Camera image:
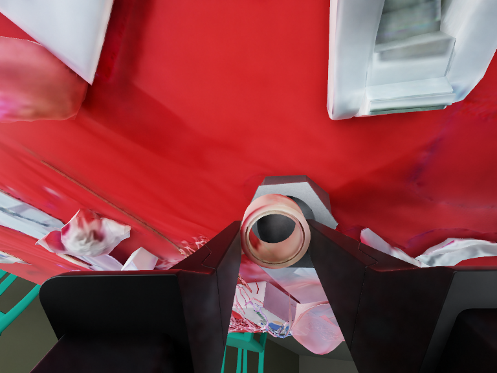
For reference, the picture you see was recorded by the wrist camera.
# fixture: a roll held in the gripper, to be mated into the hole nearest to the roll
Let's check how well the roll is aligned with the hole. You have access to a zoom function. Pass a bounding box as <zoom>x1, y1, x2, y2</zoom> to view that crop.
<zoom>210, 150, 370, 310</zoom>
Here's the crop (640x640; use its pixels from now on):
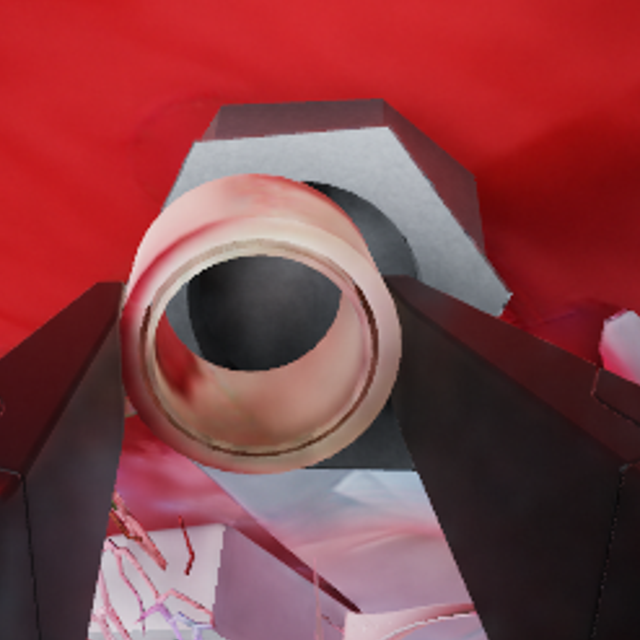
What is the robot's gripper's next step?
Tilt the roll's rear end 9 deg to the left and 16 deg toward the top of the picture, pivoting on its leading end. Shift the roll 7.1 mm to the right and 2.8 mm toward the bottom of the picture. Then slide it straight in.
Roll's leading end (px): (251, 289)
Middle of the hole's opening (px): (302, 300)
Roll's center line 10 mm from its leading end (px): (255, 322)
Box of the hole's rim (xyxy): [186, 180, 426, 419]
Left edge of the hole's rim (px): (184, 294)
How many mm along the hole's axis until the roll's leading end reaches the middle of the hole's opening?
Unclear from nearly end-on: probably 1 to 14 mm. A side view would settle it.
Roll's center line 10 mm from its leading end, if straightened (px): (242, 301)
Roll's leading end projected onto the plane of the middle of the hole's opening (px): (256, 280)
